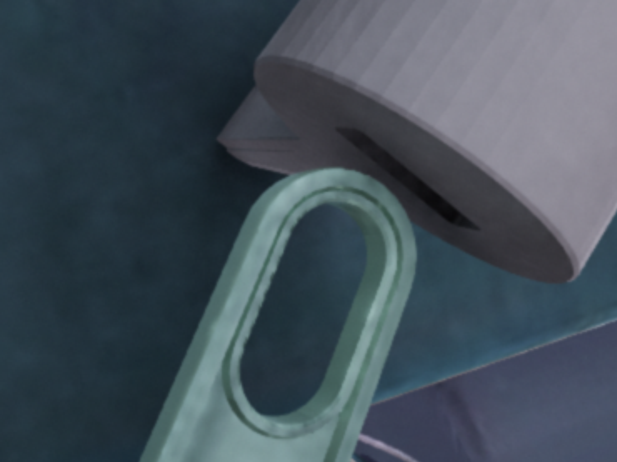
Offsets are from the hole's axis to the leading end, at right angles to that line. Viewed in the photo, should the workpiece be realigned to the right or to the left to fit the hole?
Right

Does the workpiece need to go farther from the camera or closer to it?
Farther from the camera, by 8.0 mm.

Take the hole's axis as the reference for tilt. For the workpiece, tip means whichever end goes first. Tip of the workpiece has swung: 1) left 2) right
1

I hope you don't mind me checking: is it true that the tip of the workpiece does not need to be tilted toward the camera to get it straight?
No

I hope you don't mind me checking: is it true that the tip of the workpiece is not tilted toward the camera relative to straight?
Yes

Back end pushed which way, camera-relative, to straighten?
Away from the camera.
